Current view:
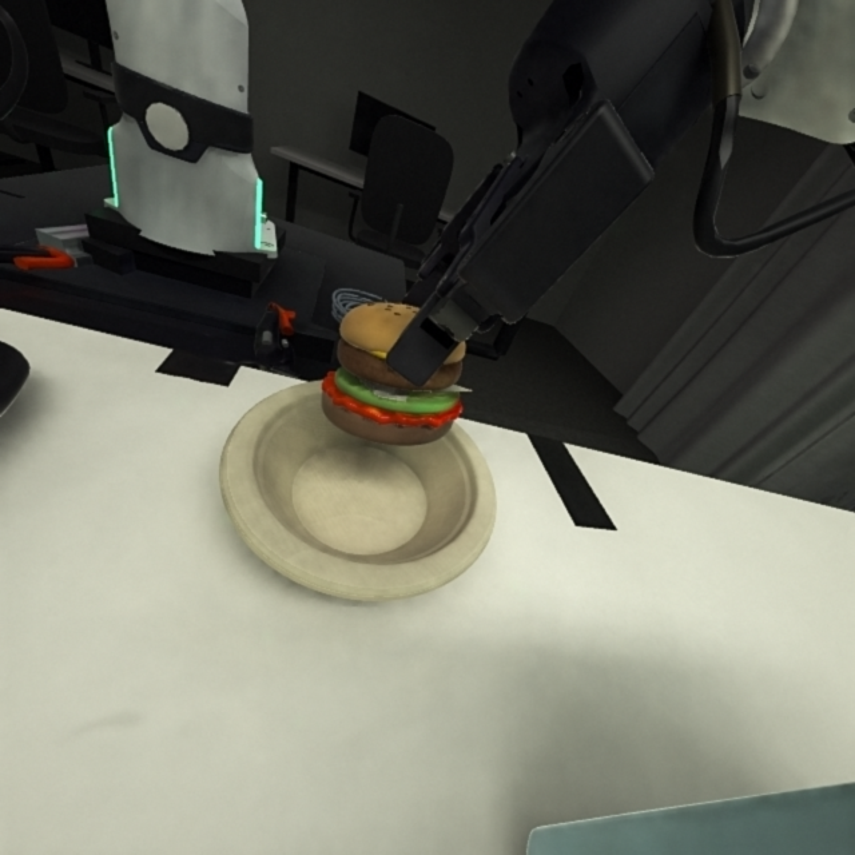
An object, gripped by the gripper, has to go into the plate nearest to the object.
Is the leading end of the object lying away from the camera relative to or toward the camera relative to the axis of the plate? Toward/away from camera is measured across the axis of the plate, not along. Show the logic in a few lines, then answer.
Leading end at [387, 418], plate at [376, 459]
Gap along the axis ≈ 21.2 mm
Pushed straight in, it lands at [378, 443]
Its miss has a component of 15.0 px away from the camera
Scale that way ≈ 1.11 px/mm
Offset = 15.0 / 1.11 = 13.5 mm
So: Away
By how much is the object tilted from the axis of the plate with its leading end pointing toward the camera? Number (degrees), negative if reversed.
+12
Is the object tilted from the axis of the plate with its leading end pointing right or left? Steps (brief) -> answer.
Leading end at [387, 418]
50 mm back along its center line: [401, 332]
If it were straight, that would be at [413, 342]
The difference has a component of 15.0 px left
At about 1.96 px/mm, that's 15.0 / 1.96 = 7.7 mm
Its rear end leans asin(7.7 / 50) = 9° that way, so its leading end points right
So: Right
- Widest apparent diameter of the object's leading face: 123 px
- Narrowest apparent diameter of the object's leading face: 50 px
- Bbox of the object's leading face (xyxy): [325, 395, 446, 448]
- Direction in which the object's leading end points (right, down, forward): [-0.19, 0.89, 0.41]
